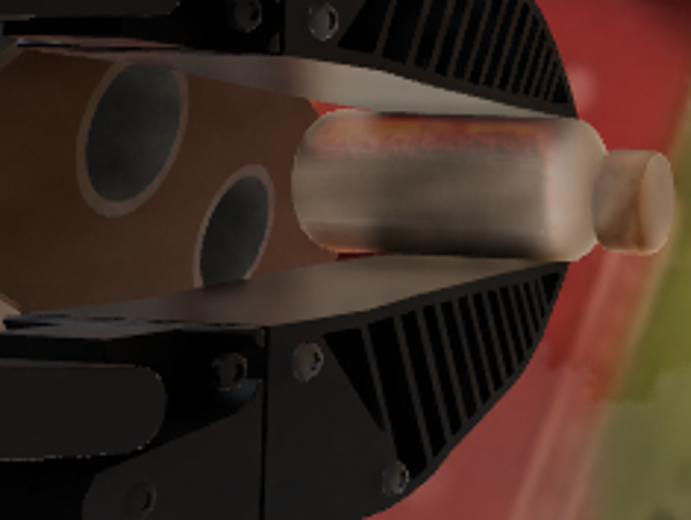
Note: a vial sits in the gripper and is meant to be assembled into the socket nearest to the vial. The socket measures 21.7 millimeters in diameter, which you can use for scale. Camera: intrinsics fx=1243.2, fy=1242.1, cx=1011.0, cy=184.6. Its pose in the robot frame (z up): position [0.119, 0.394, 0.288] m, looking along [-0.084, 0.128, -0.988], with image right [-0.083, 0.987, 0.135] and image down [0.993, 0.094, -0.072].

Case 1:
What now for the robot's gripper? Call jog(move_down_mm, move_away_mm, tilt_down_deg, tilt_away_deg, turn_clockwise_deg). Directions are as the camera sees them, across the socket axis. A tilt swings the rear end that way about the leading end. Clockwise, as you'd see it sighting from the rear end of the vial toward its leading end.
jog(-0.6, 3.9, 10, 12, 0)

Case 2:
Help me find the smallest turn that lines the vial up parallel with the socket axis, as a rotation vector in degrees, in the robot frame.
[-11, 2, -10]

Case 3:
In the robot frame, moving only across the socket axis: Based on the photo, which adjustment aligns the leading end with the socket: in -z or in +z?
-z

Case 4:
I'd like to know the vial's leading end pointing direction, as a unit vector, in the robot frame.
[0.03, -0.98, -0.20]

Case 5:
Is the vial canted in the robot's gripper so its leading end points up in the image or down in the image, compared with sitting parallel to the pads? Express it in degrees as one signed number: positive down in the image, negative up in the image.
0

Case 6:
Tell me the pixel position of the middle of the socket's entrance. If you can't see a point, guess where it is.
[135, 130]

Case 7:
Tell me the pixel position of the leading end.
[330, 180]

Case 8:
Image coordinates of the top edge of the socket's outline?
[158, 58]

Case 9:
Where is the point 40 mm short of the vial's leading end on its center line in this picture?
[598, 192]

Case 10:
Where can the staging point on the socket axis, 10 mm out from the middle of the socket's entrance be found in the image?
[207, 146]

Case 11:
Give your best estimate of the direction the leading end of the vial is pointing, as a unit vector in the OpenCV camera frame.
[-1.00, -0.04, 0.07]

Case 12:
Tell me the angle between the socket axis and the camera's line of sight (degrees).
62 degrees

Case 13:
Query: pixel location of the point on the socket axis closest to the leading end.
[342, 178]

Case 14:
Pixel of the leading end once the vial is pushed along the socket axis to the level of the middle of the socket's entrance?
[119, 131]
